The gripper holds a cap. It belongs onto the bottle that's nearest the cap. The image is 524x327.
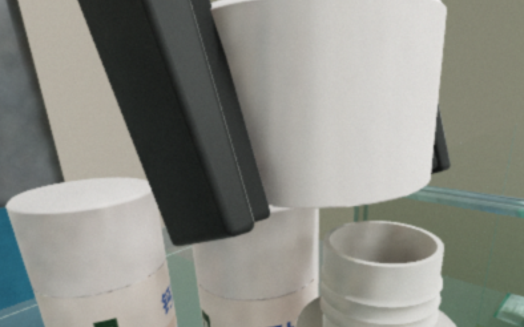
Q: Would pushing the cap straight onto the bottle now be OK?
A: No. Move the cap 13.4 mm right and 7.6 mm farther from the camera. Then guide it straight on.

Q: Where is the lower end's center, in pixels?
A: (319, 175)

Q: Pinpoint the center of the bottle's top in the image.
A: (382, 240)

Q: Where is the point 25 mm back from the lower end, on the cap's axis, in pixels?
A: (315, 27)

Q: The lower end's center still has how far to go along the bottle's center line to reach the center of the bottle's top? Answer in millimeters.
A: 16.0 mm

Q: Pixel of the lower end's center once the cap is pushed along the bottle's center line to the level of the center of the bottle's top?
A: (318, 251)

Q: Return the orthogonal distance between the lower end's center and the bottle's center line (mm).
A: 15.4 mm
